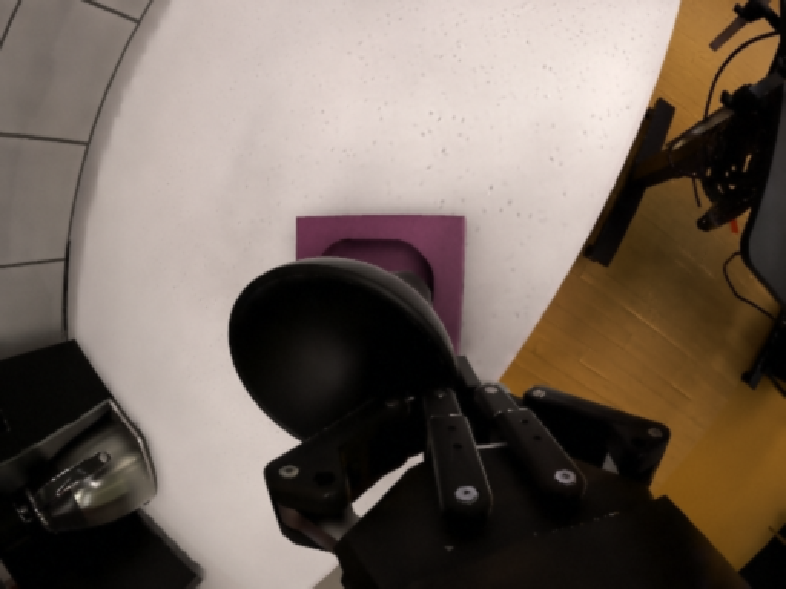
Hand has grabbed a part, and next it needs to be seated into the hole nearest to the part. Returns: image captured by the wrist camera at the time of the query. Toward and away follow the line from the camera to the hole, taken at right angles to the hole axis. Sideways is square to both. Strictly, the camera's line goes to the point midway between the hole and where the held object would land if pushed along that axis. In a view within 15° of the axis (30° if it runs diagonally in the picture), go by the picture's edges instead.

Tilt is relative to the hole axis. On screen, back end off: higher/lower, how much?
Lower, 16°

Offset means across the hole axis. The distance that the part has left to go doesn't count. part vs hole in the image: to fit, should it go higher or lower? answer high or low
high
